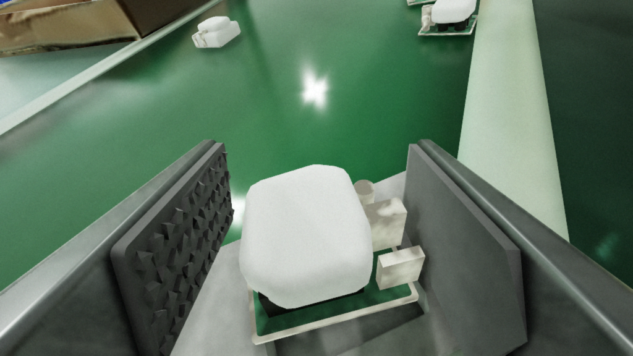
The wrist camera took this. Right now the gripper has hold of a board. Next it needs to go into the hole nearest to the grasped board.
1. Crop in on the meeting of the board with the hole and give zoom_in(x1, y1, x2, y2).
zoom_in(180, 66, 470, 356)
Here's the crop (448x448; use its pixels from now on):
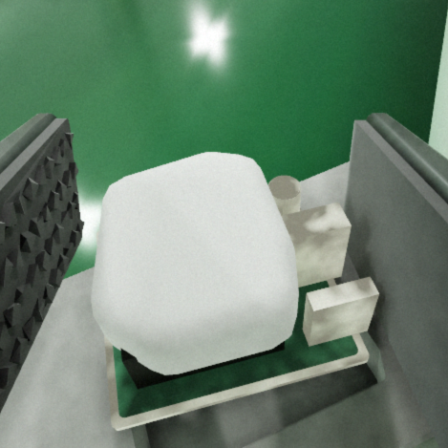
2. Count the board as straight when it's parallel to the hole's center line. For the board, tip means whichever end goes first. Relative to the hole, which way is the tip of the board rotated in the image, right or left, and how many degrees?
Left, 5 degrees
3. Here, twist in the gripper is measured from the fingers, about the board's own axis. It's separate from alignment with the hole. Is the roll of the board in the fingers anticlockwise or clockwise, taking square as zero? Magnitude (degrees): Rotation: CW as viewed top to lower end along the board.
Anticlockwise, 13°
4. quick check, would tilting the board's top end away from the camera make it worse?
no
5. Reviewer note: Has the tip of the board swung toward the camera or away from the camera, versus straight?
The tip has swung 5° away from the camera.
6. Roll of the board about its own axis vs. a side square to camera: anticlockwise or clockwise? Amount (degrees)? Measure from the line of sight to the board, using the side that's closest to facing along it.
Anticlockwise, 6°
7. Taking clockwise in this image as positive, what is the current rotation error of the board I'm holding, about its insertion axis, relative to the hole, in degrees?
+7°
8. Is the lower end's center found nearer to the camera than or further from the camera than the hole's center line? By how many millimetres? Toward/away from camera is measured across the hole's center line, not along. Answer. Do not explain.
Further, 2.9 mm
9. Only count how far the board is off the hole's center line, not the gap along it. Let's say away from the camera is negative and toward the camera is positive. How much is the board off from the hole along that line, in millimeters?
-2.9 mm
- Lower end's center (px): (220, 290)
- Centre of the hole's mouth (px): (230, 328)
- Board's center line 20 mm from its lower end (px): (210, 224)
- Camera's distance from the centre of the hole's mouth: 9.6 cm
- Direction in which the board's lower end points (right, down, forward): [0.09, 0.68, 0.73]
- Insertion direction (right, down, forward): [0.20, 0.71, 0.68]
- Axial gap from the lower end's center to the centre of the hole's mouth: 8.6 mm
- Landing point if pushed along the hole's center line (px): (228, 314)
